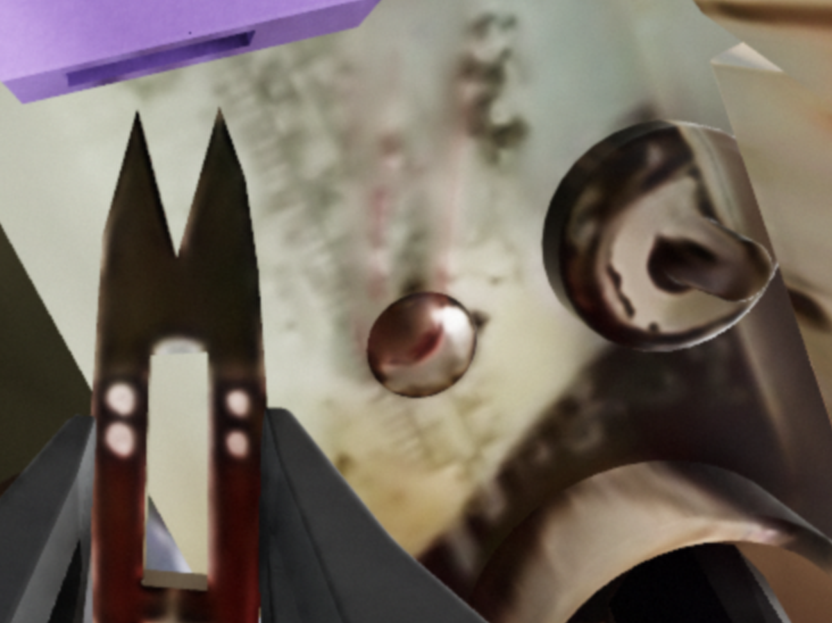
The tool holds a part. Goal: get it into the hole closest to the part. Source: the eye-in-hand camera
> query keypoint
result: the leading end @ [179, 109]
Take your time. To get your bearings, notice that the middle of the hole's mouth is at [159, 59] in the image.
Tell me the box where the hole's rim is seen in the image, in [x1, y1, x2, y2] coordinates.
[61, 29, 255, 86]

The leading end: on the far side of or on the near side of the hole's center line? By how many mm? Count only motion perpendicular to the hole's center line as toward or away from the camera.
far side, 12.1 mm

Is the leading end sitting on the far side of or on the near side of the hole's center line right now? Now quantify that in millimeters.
far side, 12.1 mm

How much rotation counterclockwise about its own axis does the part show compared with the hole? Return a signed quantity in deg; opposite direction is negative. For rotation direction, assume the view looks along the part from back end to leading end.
3

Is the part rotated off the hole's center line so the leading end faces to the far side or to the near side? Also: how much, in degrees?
far side, 2°

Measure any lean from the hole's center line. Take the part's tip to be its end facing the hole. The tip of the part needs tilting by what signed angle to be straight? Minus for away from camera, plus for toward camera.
+2°

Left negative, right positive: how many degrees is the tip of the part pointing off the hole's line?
14°

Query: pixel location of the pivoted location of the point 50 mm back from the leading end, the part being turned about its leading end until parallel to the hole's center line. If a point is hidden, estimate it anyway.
[267, 471]

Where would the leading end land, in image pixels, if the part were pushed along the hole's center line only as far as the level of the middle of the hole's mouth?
[172, 76]

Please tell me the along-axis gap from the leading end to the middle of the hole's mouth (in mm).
4.7 mm
